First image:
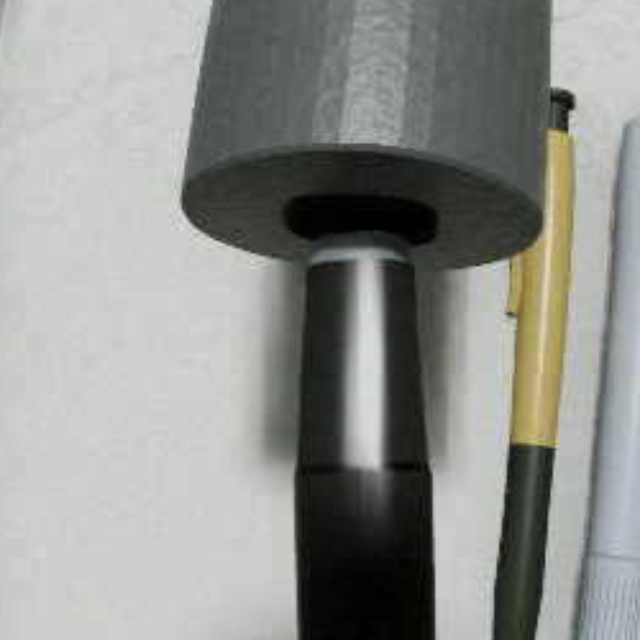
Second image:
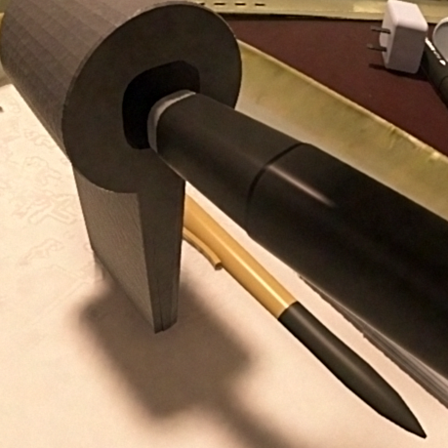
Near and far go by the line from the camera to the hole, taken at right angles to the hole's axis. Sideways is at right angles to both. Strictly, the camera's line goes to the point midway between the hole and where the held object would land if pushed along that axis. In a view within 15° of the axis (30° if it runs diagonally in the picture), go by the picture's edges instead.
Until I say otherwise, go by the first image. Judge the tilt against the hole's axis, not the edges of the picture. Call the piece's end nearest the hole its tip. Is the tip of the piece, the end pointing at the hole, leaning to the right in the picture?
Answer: No

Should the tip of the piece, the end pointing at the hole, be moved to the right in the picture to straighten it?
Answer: Yes

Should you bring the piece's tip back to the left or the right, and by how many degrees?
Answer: The right, 5.5°

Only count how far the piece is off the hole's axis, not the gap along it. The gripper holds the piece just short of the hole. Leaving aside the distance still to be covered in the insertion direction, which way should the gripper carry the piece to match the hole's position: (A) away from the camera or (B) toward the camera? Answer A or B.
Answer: B

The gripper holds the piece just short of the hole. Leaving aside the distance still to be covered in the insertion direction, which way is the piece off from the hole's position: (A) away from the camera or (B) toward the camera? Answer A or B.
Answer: A
